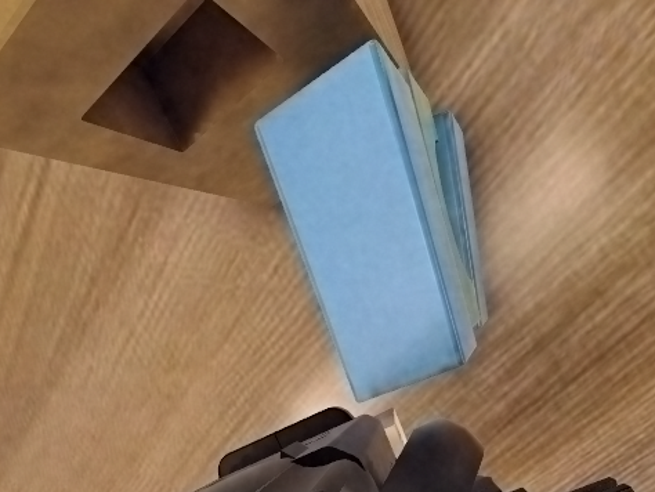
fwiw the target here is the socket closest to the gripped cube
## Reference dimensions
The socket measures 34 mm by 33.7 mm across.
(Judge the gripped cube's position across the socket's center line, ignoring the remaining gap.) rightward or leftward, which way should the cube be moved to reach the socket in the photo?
rightward
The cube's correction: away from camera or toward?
Away from the camera.
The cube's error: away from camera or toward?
Toward the camera.
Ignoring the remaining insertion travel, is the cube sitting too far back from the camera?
No.
